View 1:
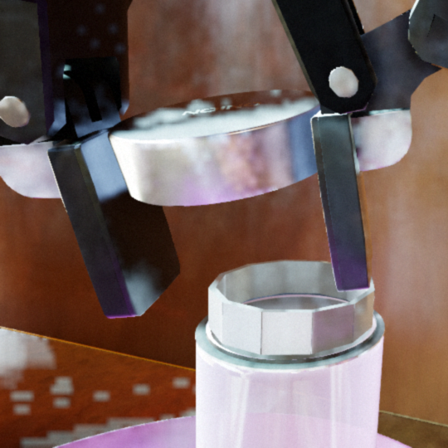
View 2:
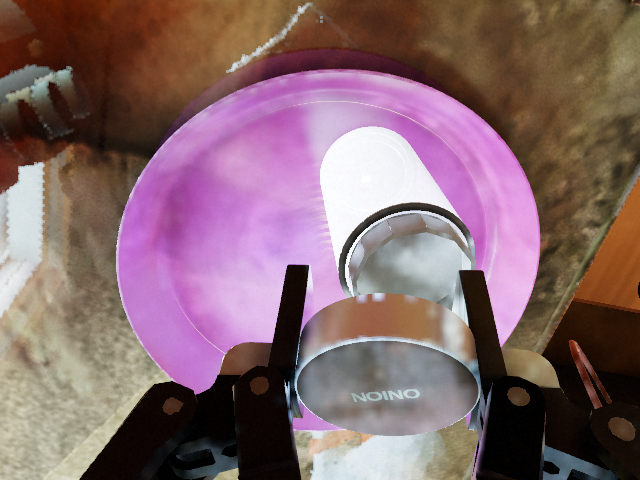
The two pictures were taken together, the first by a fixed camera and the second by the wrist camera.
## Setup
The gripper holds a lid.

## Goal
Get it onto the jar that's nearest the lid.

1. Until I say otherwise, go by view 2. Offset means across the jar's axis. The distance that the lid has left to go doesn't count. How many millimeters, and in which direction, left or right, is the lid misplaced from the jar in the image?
13.0 mm, left
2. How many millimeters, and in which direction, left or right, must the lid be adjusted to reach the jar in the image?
13.0 mm, right
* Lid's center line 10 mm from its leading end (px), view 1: (226, 121)
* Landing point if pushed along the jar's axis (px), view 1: (237, 279)
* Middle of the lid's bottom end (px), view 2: (385, 349)
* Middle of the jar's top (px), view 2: (414, 284)
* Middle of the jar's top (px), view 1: (295, 281)
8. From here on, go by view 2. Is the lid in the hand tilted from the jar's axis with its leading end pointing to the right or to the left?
Right
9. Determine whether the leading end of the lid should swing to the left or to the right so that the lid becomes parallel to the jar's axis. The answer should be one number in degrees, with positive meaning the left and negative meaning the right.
14
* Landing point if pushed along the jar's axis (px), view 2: (369, 289)
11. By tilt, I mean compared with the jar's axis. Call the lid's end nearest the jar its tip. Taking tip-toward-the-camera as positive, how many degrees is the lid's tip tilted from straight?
12 degrees
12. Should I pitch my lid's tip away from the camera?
Yes.
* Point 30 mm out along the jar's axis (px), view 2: (442, 351)
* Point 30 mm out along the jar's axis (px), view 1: (300, 155)
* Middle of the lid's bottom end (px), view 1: (238, 165)
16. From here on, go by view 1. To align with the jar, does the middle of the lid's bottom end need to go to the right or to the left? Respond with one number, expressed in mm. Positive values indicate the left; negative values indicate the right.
-13.1
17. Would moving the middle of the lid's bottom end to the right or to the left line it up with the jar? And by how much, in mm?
Right, 13.1 mm
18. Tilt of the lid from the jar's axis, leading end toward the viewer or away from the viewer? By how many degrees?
Away, 12°
